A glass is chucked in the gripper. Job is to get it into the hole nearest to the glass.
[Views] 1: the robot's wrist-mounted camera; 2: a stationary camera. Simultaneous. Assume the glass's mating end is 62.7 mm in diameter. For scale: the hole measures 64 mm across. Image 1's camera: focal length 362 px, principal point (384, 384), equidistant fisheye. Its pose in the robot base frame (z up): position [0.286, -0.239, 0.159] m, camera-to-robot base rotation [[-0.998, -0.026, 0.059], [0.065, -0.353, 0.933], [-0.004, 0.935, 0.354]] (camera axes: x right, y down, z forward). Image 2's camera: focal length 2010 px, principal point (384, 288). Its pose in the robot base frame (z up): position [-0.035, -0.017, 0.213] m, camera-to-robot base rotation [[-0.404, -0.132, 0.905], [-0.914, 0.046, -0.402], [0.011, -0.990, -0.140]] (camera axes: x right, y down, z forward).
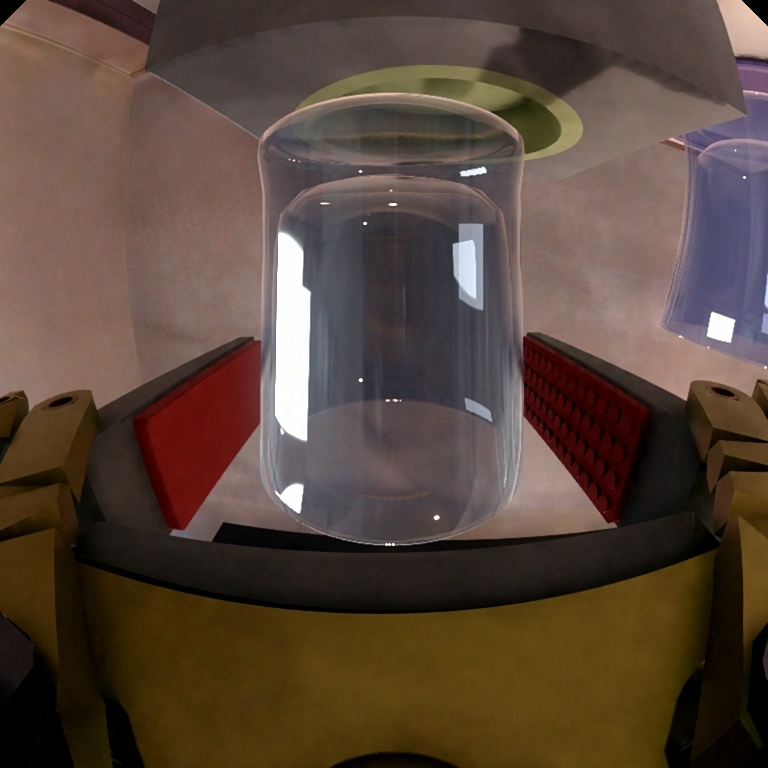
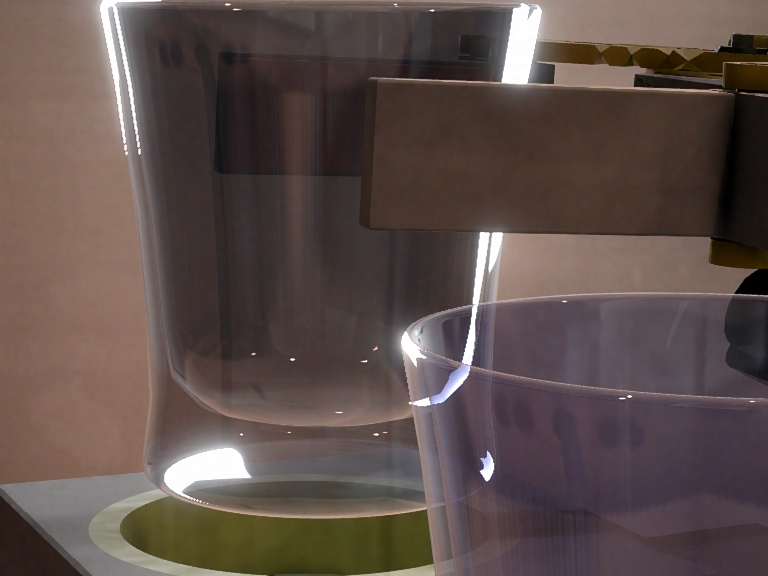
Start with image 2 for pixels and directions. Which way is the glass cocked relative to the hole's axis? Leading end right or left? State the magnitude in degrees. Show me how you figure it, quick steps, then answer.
Leading end at (319, 476)
50 mm back along its center line: (321, 197)
If it were straight, that would be at (321, 197)
The difference has a component of 0.0 px left
At about 5.72 px/mm, that's 0.0 / 5.72 = 0.0 mm
Its rear end leans asin(0.0 / 50) = 0° that way
=> 0°
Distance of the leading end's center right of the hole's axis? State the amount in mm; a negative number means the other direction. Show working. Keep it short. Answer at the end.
Leading end at (319, 476), hole at (306, 524)
Gap along the axis ≈ 5.3 mm
Pushed straight in, it lands at (319, 505)
Its miss has a component of 12.4 px right
Scale that way ≈ 5.7 px/mm
Offset = 12.4 / 5.7 = 2.2 mm
=> 2.2
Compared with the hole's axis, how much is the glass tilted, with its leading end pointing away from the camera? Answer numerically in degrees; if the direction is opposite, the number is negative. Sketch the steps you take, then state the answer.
If it were straight, the glass would be seen about 77° from end-on
It's seen about 76° from end-on
Its rear end leans 77 - 76 = 1° toward the camera, so its leading end points away from the camera
=> 1
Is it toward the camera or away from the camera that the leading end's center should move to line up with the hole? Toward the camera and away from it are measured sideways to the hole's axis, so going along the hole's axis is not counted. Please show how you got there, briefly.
Image 2: leading end at (319, 476), hole at (306, 524)
Image 1: leading end at (391, 140), hole at (437, 131)
Let g be the gap along the axis, d the offset away from image 2's camera, and s the offset to the right in image 2
s ≈ 2.2 mm
In image 2 it looks 8.5 mm out along the axis: 0.97 g + 0.25 d = 8.5
In image 1 it looks -11.0 mm across the axis (right is positive): -0.9 d + 0.44 s = -11.0
Solving: g = 5.3 mm, d = 13.3 mm
=> toward
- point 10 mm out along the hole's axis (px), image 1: (437, 165)
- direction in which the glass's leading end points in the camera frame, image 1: [0.00, -0.93, -0.36]
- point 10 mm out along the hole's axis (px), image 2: (307, 467)
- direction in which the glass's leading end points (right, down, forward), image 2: [-0.01, 0.99, 0.15]
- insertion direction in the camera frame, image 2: [-0.01, 0.99, 0.14]
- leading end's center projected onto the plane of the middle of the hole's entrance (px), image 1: (391, 121)
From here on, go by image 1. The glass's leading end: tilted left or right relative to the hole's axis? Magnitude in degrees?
0°
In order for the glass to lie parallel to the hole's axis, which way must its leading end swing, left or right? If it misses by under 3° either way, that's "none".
none
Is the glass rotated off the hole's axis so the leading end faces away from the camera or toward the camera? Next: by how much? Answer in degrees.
0°
